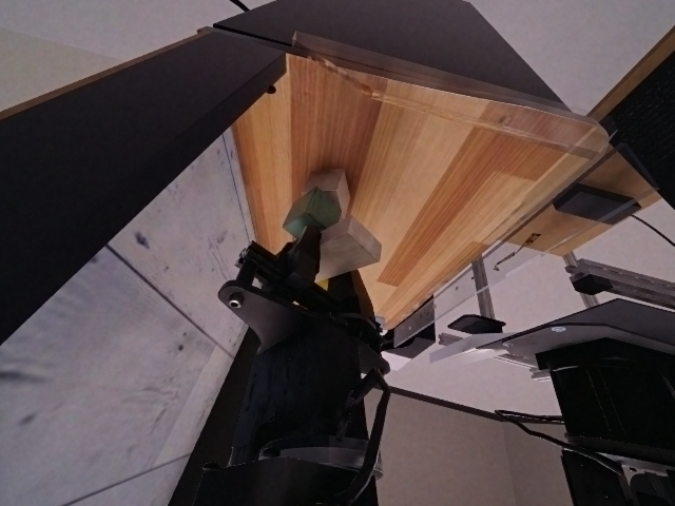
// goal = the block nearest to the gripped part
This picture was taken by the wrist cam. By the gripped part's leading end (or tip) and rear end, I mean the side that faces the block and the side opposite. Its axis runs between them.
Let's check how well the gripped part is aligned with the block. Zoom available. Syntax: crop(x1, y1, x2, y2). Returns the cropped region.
crop(260, 150, 440, 330)
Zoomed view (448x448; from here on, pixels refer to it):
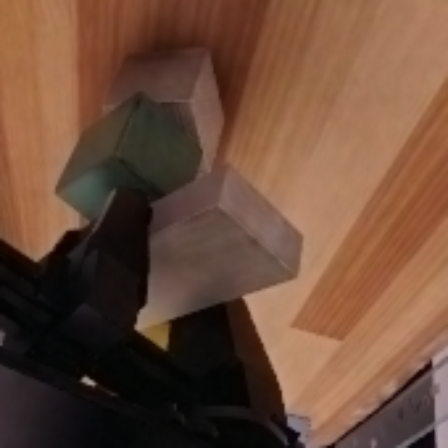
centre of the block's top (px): [117, 205]
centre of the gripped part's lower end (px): [146, 255]
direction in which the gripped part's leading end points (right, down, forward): [0.22, -0.78, 0.59]
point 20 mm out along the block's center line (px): [97, 258]
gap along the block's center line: 10.9 mm
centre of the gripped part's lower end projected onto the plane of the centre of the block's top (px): [155, 226]
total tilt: 1°
